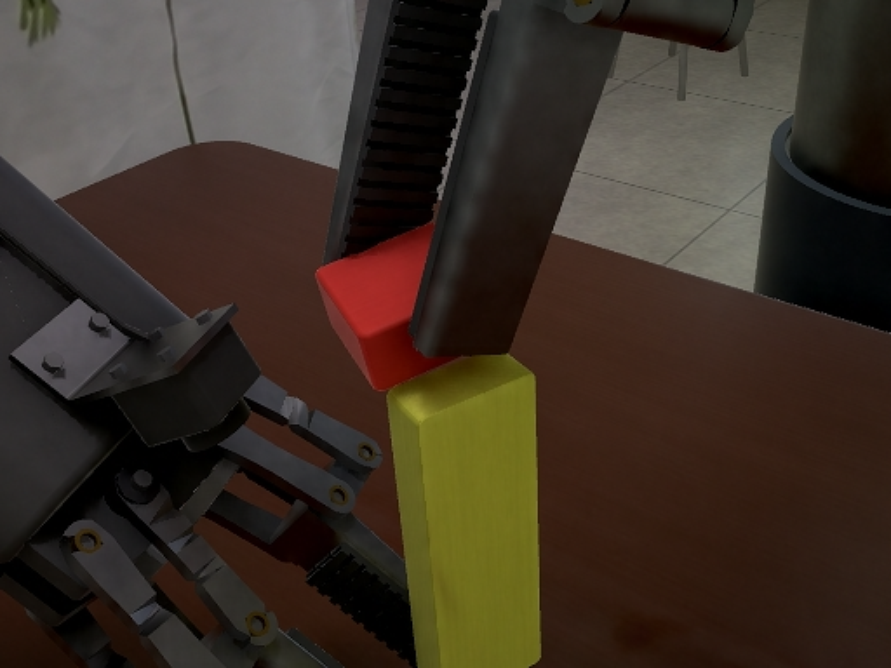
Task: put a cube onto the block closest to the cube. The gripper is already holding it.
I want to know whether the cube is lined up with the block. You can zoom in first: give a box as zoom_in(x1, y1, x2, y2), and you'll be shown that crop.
zoom_in(230, 200, 550, 520)
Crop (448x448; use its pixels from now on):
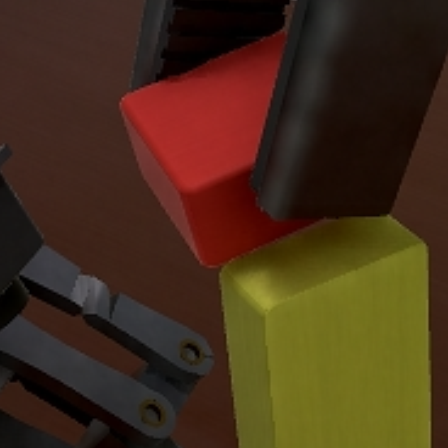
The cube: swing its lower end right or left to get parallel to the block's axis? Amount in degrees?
Left, 8 degrees
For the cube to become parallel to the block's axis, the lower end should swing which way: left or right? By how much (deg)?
Left, 8 degrees
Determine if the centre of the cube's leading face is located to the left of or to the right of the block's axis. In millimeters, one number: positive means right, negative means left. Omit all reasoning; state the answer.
-8.9
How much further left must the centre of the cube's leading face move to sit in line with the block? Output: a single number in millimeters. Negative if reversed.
-8.9
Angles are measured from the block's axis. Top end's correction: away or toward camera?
away
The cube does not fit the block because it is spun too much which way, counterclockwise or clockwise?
clockwise
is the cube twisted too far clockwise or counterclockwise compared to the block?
clockwise
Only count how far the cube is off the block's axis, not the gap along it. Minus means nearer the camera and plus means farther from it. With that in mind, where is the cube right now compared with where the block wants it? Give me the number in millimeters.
+14.9 mm
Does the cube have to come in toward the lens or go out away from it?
in
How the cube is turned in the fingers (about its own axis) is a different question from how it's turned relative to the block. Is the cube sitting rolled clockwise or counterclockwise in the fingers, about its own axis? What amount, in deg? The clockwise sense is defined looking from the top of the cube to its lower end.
Clockwise, 7 degrees
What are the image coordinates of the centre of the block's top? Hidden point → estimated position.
[323, 251]
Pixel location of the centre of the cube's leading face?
[259, 183]
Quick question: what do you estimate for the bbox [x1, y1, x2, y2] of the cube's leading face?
[139, 103, 388, 275]
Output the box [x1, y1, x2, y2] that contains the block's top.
[217, 199, 428, 308]
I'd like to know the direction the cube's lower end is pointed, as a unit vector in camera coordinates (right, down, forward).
[0.18, 0.77, 0.61]
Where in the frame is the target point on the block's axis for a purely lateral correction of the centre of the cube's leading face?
[322, 234]
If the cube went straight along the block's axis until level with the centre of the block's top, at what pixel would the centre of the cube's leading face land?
[260, 199]
